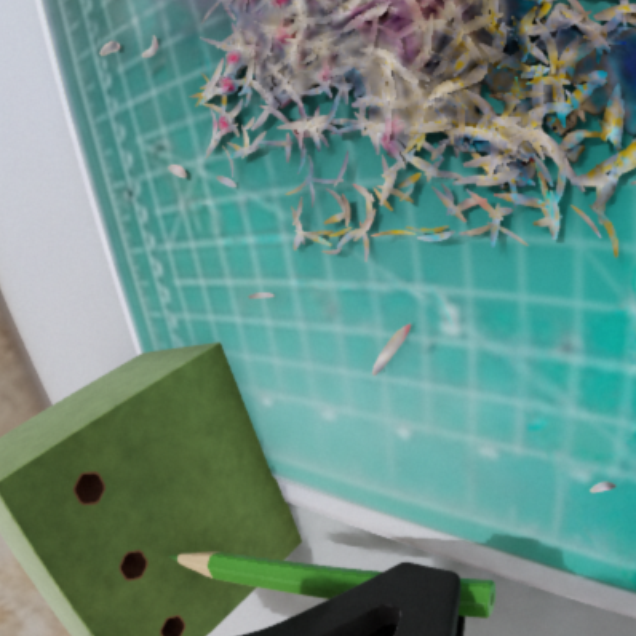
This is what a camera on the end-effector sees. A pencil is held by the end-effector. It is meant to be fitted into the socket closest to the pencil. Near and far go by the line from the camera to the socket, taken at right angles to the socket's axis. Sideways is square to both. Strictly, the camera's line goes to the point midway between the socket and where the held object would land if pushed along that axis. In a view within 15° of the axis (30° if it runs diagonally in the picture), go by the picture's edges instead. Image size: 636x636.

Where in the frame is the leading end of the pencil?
(169, 556)
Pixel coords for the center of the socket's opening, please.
(133, 565)
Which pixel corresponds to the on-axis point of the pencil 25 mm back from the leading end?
(230, 567)
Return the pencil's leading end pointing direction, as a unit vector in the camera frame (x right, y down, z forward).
[-0.75, 0.06, 0.65]
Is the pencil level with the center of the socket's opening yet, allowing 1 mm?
no
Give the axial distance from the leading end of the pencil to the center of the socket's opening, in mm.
8.1 mm
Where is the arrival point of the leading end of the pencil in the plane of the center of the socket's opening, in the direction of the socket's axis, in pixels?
(155, 550)
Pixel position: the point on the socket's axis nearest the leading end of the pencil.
(147, 572)
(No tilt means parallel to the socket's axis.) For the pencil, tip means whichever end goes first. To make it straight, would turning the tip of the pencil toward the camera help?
No
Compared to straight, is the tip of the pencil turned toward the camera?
Yes
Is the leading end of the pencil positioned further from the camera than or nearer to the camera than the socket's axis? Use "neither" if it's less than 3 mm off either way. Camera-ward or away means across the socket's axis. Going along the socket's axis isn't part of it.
further
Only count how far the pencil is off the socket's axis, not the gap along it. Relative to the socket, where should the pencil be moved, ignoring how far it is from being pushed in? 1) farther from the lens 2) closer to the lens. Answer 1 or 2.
2
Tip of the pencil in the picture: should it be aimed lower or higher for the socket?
higher
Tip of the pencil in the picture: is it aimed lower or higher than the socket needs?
lower
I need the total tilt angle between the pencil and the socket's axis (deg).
9°
